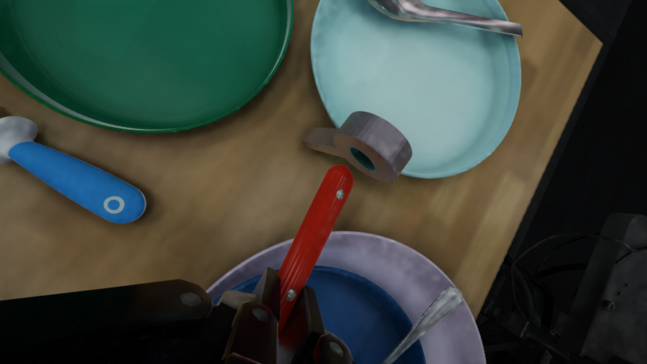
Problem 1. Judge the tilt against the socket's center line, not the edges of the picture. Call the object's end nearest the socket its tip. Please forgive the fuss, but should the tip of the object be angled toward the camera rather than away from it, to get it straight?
Yes
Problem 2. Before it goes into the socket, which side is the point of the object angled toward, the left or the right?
It's angled toward the left.
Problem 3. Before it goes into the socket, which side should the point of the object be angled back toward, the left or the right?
It should be angled back toward the right.
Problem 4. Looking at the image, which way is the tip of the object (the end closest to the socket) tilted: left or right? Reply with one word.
left
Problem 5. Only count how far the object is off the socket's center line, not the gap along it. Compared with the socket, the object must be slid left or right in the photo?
Right
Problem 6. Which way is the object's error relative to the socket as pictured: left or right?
Left
